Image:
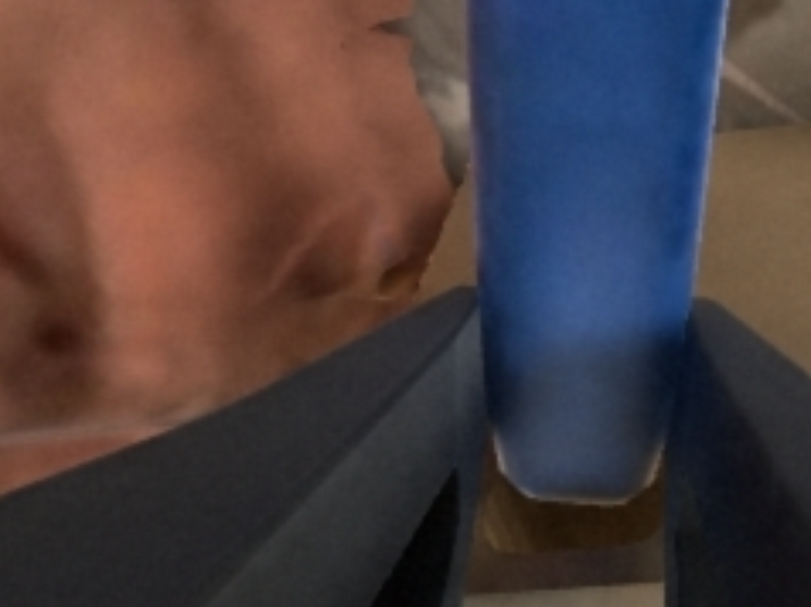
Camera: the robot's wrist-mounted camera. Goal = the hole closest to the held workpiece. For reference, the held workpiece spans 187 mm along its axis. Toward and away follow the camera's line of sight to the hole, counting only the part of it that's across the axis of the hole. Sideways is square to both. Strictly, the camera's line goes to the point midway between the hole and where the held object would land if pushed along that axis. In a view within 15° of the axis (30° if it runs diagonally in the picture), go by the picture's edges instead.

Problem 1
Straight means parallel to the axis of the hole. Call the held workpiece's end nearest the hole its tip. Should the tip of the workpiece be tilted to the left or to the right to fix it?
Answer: The tip should be tilted to the right.

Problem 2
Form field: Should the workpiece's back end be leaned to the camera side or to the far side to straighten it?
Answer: The back end should be leaned 12.6° to the far side.

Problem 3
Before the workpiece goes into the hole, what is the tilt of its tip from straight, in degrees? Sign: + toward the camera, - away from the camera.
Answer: -12.6°
